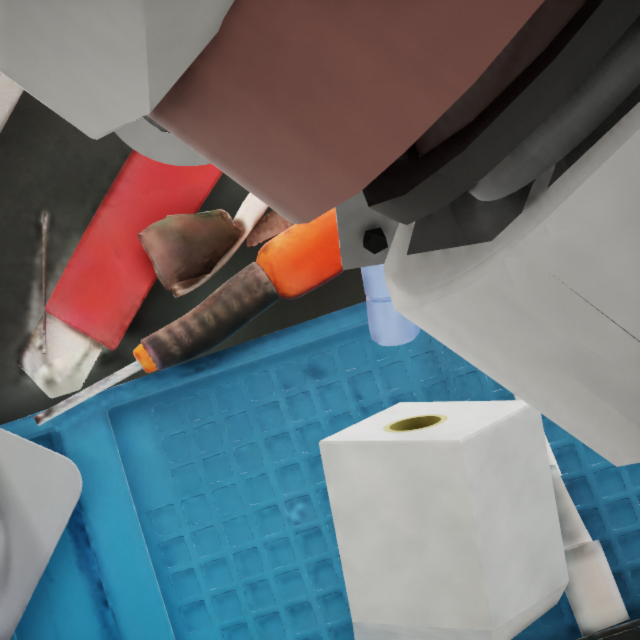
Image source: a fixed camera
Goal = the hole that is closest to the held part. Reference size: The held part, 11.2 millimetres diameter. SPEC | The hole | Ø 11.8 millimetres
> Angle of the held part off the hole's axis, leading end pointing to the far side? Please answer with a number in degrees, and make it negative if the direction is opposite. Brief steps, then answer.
If it were straight, the held part would be seen about 79° from end-on
It's seen about 72° from end-on
Its back end leans 79 - 72 = 7° to the near side, so its leading end points to the far side
Answer: 7
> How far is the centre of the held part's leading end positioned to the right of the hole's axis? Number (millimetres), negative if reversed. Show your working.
Leading end at (396, 339), hole at (415, 423)
Gap along the axis ≈ 20.2 mm
Pushed straight in, it lands at (412, 427)
Its miss has a component of 3.6 px left
Scale that way ≈ 4.48 px/mm
Offset = 3.6 / 4.48 = 0.8 mm
Answer: -0.8
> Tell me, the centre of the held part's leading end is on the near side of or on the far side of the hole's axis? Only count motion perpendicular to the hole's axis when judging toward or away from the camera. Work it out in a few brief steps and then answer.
Leading end at (396, 339), hole at (415, 423)
Gap along the axis ≈ 20.2 mm
Pushed straight in, it lands at (412, 427)
Its miss has a component of 3.3 px to the near side
Scale that way ≈ 1.0 px/mm
Offset = 3.3 / 1.0 = 3.3 mm
Answer: Near side
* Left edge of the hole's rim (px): (389, 427)
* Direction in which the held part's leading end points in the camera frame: [0.17, 0.94, 0.30]
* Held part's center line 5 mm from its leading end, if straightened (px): (392, 317)
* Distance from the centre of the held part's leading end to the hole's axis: 3.4 mm
